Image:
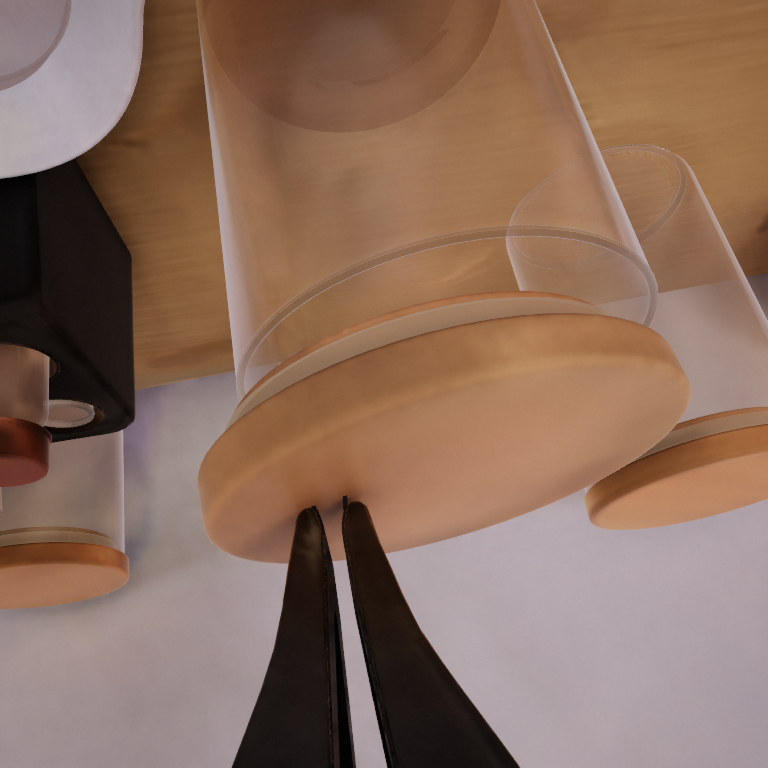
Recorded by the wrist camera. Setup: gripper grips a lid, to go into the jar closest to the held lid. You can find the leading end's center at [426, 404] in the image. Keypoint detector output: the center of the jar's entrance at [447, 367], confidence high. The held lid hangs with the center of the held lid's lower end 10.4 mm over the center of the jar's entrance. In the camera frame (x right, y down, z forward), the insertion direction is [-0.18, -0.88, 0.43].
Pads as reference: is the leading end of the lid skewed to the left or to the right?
Left

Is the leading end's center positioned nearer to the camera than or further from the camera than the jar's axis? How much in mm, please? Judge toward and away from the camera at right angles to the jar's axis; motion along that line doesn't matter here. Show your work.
Leading end at [426, 404], jar at [447, 367]
Gap along the axis ≈ 10.4 mm
Pushed straight in, it lands at [417, 365]
Its miss has a component of 9.1 px nearer to the camera
Scale that way ≈ 1.86 px/mm
Offset = 9.1 / 1.86 = 4.9 mm
Final answer: Nearer, 4.9 mm

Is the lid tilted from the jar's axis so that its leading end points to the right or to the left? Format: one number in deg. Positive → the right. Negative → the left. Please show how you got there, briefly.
Leading end at [426, 404]
20 mm back along its center line: [450, 486]
If it were straight, that would be at [446, 487]
The difference has a component of 5.0 px to the right
At about 4.63 px/mm, that's 5.0 / 4.63 = 1.1 mm
Its tail end leans asin(1.1 / 20) = 3° that way, so its leading end points to the left
Final answer: -3

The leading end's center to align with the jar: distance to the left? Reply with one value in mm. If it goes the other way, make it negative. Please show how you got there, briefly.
Leading end at [426, 404], jar at [447, 367]
Gap along the axis ≈ 10.4 mm
Pushed straight in, it lands at [417, 365]
Its miss has a component of 28.9 px to the left
Scale that way ≈ 4.21 px/mm
Offset = 28.9 / 4.21 = 6.9 mm
Final answer: -6.9
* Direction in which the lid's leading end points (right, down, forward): [-0.23, -0.87, 0.44]
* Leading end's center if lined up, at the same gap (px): [457, 406]
